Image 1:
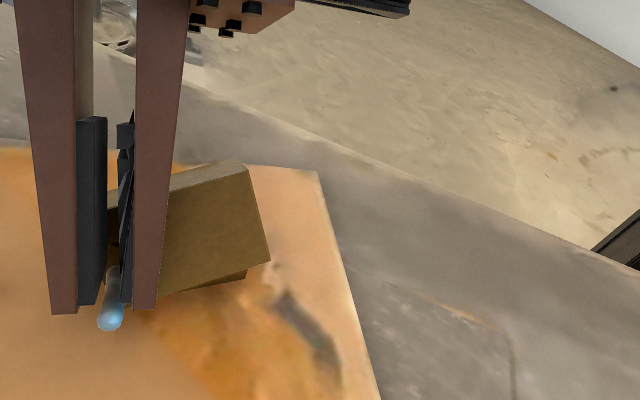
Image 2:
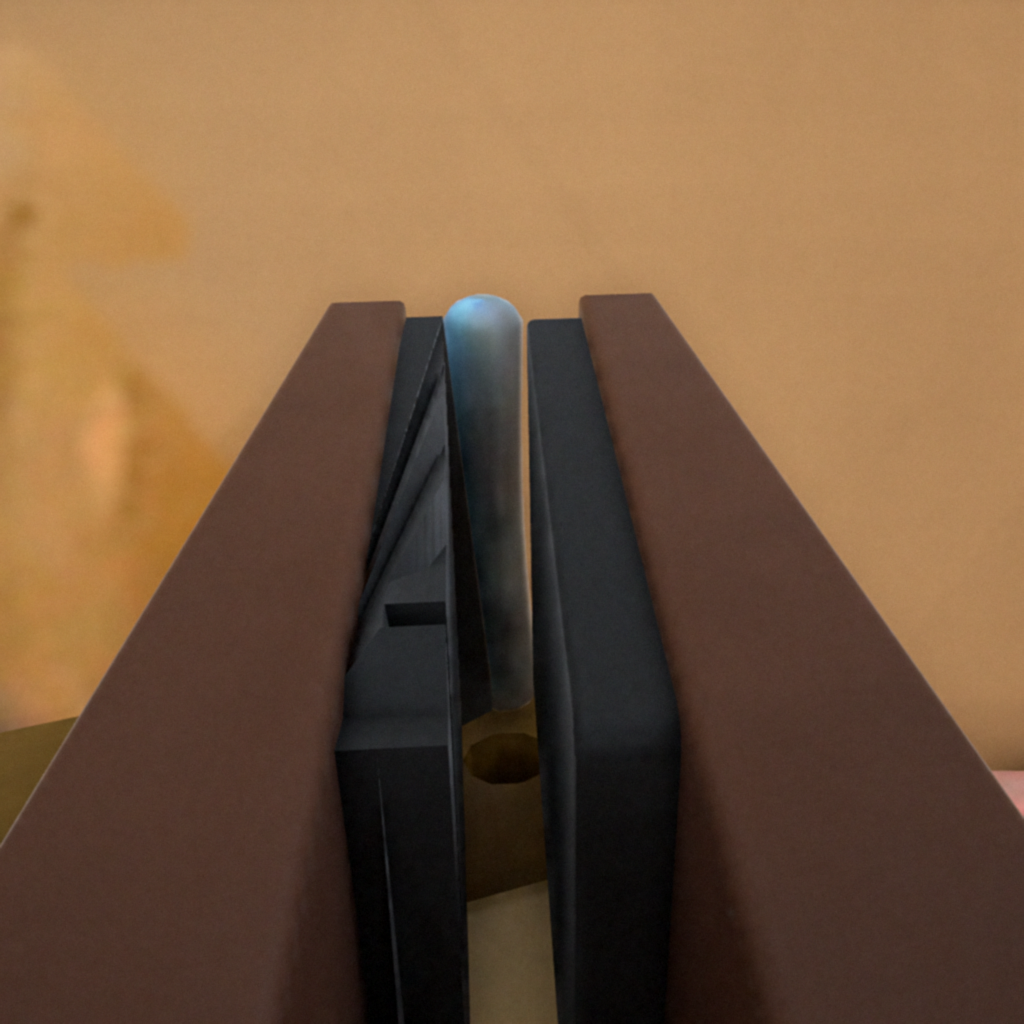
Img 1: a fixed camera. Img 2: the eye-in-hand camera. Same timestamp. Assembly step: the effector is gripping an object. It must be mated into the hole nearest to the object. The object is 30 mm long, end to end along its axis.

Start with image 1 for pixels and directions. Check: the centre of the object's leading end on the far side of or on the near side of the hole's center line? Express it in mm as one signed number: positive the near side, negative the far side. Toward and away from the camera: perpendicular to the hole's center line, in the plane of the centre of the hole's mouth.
-5
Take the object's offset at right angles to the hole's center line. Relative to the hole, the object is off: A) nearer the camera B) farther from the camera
B
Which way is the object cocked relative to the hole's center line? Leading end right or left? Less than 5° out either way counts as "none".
none
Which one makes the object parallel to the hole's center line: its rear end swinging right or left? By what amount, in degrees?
0°
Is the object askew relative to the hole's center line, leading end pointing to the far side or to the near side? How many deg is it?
4° to the far side
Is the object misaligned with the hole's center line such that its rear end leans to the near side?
yes
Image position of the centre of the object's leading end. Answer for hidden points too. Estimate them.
(116, 272)
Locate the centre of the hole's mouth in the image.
(117, 252)
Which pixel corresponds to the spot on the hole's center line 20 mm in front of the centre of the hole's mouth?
(110, 285)
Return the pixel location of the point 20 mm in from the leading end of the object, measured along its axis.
(112, 302)
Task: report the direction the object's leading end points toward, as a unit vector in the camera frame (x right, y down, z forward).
[-0.37, -0.19, 0.91]
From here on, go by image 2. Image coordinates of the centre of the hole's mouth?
(507, 757)
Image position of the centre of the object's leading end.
(507, 700)
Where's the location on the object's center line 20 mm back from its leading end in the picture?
(491, 453)
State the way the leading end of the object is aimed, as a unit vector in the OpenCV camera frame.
[0.05, 0.86, 0.50]
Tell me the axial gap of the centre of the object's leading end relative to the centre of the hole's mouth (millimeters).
1
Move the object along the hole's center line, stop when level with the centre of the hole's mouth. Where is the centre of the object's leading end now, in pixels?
(507, 713)
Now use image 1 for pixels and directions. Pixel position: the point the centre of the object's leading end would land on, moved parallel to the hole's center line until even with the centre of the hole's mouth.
(116, 270)
